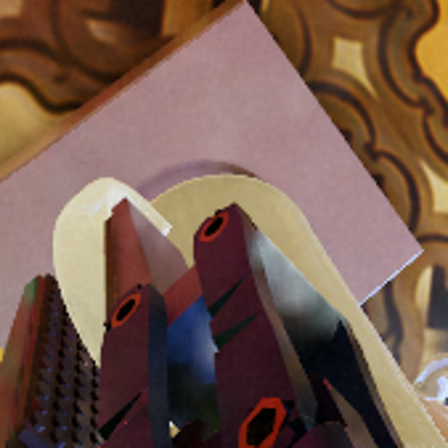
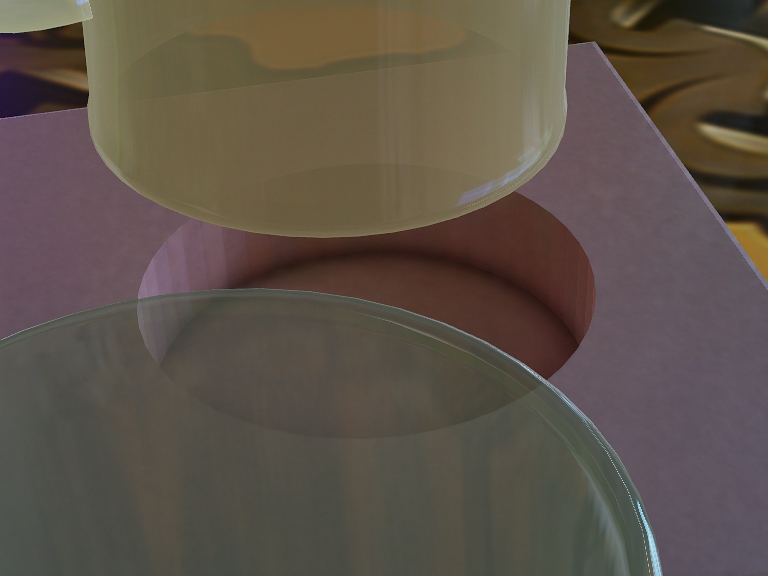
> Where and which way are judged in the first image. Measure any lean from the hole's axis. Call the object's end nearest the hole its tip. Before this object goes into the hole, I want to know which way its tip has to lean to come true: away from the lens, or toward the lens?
Away from the lens
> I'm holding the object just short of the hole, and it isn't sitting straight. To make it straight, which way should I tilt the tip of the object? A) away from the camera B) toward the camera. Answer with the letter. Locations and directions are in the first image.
A
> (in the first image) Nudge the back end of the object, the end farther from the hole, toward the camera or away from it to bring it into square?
Toward the camera
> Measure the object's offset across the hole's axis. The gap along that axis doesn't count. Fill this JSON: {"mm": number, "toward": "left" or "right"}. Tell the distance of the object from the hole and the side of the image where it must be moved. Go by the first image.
{"mm": 4.0, "toward": "left"}
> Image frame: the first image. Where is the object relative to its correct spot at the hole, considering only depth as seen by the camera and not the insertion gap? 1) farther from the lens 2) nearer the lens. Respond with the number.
2
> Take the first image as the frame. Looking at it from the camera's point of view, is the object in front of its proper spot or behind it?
front
